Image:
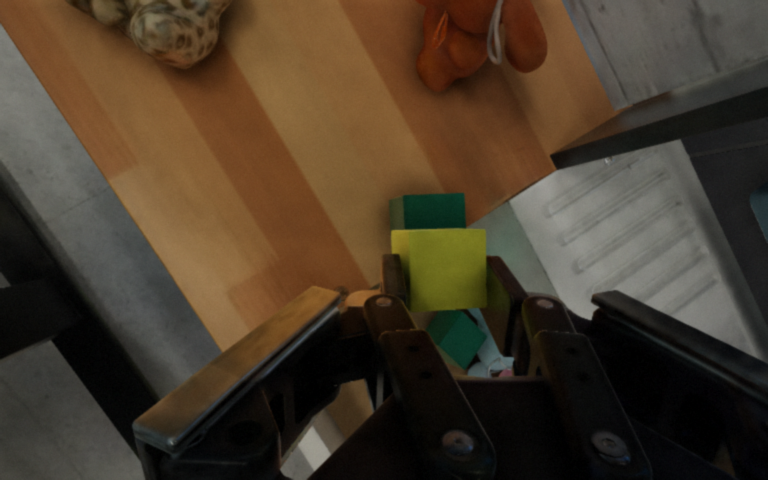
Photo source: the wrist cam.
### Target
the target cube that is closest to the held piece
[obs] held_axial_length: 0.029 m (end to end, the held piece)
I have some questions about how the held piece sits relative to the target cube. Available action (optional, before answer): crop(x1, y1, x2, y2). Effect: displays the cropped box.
crop(280, 160, 500, 380)
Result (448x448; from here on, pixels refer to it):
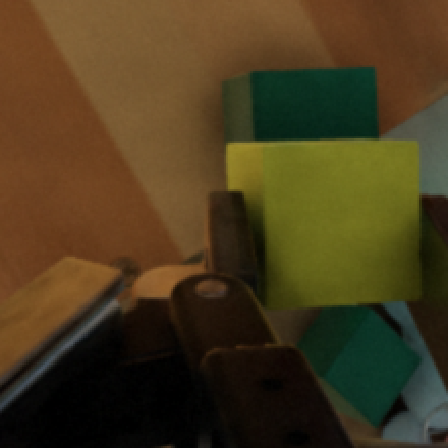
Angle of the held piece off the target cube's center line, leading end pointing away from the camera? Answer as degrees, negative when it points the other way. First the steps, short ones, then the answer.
Leading end at (295, 209)
20 mm back along its center line: (326, 219)
If it were straight, that would be at (328, 217)
The difference has a component of 1.3 px closer to the camera
At about 5.08 px/mm, that's 1.3 / 5.08 = 0.3 mm
Its rear end leans asin(0.3 / 20) = 1° that way, so its leading end points farther from the camera
Answer: 1
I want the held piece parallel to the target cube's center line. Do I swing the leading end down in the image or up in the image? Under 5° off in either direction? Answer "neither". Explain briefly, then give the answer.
Leading end at (295, 209)
20 mm back along its center line: (326, 219)
If it were straight, that would be at (328, 217)
The difference has a component of 2.1 px down in the image
At about 5.37 px/mm, that's 2.1 / 5.37 = 0.4 mm
Its rear end leans asin(0.4 / 20) = 1° that way, so its leading end points up in the image
Answer: neither
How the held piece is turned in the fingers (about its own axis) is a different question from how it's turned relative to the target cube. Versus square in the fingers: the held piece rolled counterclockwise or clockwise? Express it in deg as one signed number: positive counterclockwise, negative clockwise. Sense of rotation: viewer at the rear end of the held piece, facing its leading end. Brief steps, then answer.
Across its leading end, its midline runs from (294, 140) to (297, 278)
Square in the fingers, that would run from (296, 140) to (294, 278)
So it's rolled about 2° counterclockwise
Answer: 2
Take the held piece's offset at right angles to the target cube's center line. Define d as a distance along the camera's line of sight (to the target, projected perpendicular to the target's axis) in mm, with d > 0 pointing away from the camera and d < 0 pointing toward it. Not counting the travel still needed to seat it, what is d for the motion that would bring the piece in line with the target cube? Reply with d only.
6.3
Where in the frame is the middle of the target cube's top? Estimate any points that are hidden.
(318, 135)
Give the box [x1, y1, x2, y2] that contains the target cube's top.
[250, 65, 383, 206]
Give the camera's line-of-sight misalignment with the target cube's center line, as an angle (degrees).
19°
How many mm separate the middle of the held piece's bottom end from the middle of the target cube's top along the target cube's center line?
8.3 mm
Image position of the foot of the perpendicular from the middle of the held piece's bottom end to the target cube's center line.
(331, 134)
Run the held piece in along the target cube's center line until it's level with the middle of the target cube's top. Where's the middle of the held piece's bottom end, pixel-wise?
(283, 207)
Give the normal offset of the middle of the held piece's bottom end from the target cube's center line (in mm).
17.5 mm
